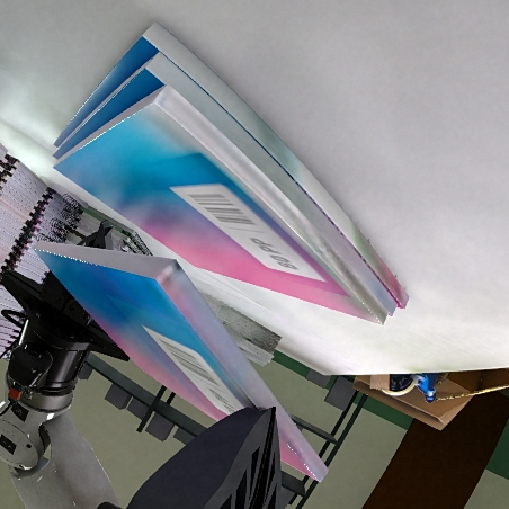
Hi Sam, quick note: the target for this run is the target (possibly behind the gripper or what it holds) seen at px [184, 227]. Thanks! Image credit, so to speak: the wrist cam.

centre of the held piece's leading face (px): (153,339)
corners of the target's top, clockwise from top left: (51,167), (153,100), (383,325), (194,266)
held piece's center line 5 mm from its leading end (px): (147,345)
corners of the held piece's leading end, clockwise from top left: (39,240), (175,259), (329,470), (147,363)
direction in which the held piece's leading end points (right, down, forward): [0.63, -0.68, 0.37]
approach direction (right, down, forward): [0.49, -0.86, 0.13]
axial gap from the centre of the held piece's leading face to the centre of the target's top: 65.1 mm
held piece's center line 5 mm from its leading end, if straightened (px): (149,346)
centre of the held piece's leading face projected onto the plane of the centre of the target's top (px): (209,242)

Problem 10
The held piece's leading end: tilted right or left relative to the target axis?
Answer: right

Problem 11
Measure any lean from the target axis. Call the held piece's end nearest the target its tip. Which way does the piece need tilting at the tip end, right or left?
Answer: Left

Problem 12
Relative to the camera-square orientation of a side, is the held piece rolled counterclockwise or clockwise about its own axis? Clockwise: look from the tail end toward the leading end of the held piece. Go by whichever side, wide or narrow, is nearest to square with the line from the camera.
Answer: clockwise

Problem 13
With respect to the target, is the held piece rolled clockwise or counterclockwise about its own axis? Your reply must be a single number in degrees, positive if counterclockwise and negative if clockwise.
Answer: -1

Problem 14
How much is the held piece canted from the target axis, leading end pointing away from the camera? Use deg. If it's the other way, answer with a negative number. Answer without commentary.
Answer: 14

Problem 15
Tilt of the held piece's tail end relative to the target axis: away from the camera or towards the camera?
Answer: towards

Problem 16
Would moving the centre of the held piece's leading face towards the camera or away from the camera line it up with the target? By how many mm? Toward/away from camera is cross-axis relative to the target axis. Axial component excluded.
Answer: Can't tell exactly from this view: probably between 4.0 mm towards and 9.0 mm away. I'd look again from closer, or from another side.

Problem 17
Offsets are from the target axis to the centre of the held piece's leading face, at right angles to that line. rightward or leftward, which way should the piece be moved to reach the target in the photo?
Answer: leftward

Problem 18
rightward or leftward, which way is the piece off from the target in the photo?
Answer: rightward
